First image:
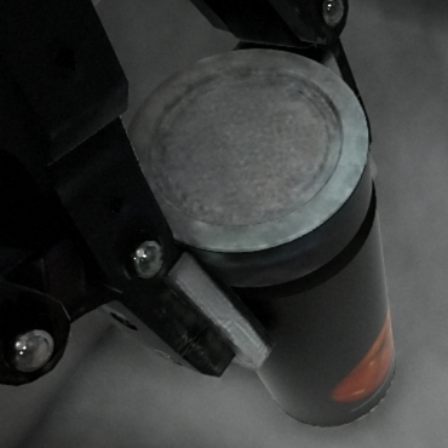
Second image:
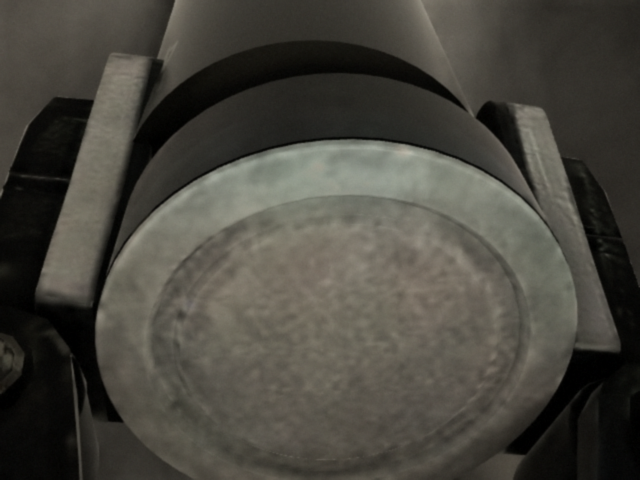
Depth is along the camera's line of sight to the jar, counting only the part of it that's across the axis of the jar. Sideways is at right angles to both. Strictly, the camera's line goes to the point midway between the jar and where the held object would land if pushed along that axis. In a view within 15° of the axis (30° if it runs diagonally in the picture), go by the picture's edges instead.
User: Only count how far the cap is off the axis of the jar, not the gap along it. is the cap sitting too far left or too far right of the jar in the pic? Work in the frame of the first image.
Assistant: too far left
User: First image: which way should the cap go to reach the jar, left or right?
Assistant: right
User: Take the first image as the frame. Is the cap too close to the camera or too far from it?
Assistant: Too close
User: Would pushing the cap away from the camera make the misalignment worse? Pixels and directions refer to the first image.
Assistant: No
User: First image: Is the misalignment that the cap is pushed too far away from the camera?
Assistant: No
